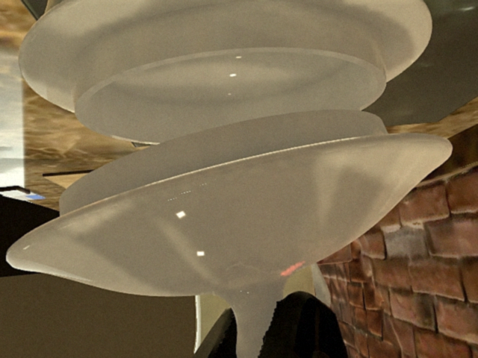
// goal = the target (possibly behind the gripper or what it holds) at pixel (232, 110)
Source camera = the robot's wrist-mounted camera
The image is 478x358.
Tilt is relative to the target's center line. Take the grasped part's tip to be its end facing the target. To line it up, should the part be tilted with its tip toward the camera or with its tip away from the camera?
Tilt it 2.4° with its tip toward the camera.
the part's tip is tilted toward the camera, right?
no
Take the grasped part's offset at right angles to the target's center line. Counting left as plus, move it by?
-3.1 mm
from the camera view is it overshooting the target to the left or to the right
to the left
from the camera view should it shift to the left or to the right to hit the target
to the right
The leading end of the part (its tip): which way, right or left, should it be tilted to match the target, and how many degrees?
Right, 8.4°
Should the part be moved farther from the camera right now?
Yes
